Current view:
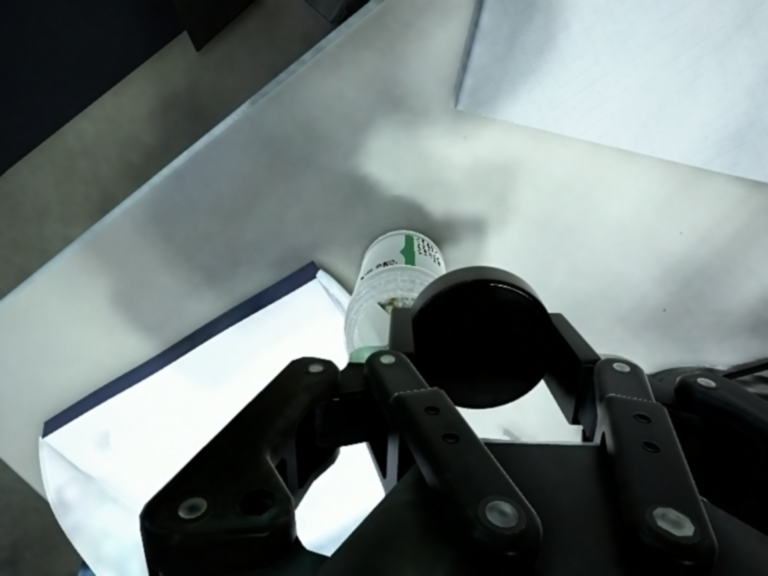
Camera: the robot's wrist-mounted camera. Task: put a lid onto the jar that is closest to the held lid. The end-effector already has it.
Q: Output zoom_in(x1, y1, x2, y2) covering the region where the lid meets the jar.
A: zoom_in(270, 110, 700, 540)
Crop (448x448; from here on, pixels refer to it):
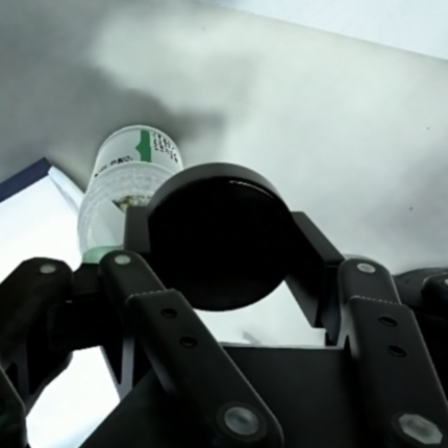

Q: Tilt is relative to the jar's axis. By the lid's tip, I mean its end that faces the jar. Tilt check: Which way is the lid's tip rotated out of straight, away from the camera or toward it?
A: The tip is rotated 4° toward the camera.

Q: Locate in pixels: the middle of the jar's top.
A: x=137, y=243

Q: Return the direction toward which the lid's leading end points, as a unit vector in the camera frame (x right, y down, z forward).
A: [0.06, -0.38, 0.92]

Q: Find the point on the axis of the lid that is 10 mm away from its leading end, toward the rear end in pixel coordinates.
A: x=217, y=244

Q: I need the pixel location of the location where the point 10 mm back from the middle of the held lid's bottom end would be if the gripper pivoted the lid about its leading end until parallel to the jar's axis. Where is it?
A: x=218, y=242

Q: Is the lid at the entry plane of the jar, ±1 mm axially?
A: no

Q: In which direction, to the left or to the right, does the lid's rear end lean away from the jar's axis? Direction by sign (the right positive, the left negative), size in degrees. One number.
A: -1

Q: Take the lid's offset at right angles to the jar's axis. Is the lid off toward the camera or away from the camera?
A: toward the camera

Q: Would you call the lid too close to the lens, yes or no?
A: Yes

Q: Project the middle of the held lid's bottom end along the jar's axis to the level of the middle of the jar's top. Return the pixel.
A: x=211, y=222

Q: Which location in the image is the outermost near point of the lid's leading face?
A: x=205, y=162

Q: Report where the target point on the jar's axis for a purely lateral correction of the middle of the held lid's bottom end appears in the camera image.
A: x=136, y=251

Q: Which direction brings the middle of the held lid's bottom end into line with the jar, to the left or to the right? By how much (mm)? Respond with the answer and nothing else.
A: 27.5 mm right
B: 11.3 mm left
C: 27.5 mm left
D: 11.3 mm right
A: C

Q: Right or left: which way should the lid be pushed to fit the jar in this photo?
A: It should be pushed to the left.
